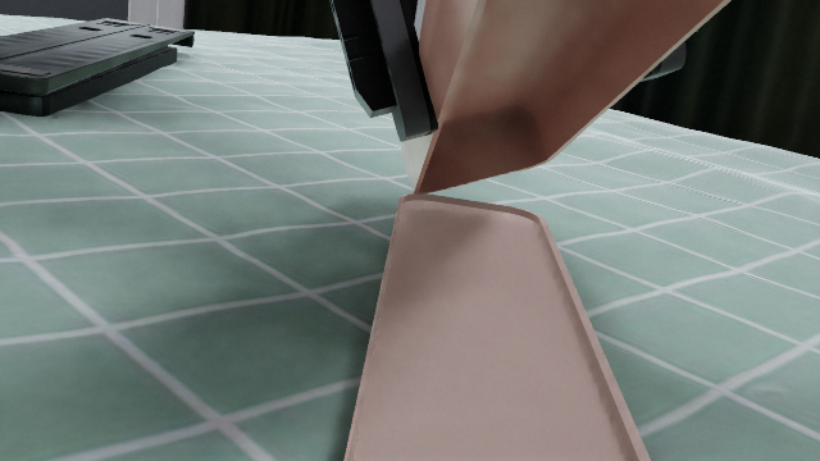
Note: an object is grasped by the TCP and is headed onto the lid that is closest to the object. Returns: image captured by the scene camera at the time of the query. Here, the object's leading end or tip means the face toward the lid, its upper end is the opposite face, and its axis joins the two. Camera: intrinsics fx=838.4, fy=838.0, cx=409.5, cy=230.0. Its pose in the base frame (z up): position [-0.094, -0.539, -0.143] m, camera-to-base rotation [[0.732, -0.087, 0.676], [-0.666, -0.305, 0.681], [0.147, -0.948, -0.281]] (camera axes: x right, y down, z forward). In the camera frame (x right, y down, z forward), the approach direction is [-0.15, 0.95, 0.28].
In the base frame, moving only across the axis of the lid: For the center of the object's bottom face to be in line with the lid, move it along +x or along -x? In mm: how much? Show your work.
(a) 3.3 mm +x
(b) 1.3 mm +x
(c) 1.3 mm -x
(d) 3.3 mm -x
Move right ≈ -1.7 mm, along [0.62, -0.79, 0.00]
Move to the far side ≈ -2.9 mm, along [0.79, 0.62, 0.00]
x: -1.7 × 0.62 + -2.9 × 0.79 = -3.3 mm
Answer: d

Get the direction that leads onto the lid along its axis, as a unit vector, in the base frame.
[0.00, 0.00, -1.00]

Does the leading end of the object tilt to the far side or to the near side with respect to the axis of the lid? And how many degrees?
near side, 19°

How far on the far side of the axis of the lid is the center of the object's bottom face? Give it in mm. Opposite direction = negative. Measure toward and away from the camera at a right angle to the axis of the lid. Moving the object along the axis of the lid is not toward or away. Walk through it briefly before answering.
Leading end at (538, 107), lid at (491, 312)
Gap along the axis ≈ 44.8 mm
Pushed straight on, it lands at (499, 309)
Its miss has a component of 4.8 px to the far side
Scale that way ≈ 1.63 px/mm
Offset = 4.8 / 1.63 = 2.9 mm
Answer: 2.9

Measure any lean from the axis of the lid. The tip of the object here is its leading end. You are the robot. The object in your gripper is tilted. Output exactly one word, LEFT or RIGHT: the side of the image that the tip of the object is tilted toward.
RIGHT

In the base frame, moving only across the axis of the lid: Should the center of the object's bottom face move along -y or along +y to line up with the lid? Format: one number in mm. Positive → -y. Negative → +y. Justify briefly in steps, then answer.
Move right ≈ -1.7 mm, along [0.62, -0.79, 0.00]
Move to the far side ≈ -2.9 mm, along [0.79, 0.62, 0.00]
y: -1.7 × -0.79 + -2.9 × 0.62 = -0.5 mm
Answer: 0.5

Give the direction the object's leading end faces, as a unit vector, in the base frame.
[0.04, -0.52, -0.85]

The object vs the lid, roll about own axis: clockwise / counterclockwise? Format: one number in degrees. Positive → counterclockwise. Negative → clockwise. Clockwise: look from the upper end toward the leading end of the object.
6
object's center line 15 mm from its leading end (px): (519, 38)
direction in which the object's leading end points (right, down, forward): [0.25, 0.96, -0.09]
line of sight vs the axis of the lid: 69°
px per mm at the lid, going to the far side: 1.7
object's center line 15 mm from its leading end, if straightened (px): (553, 33)
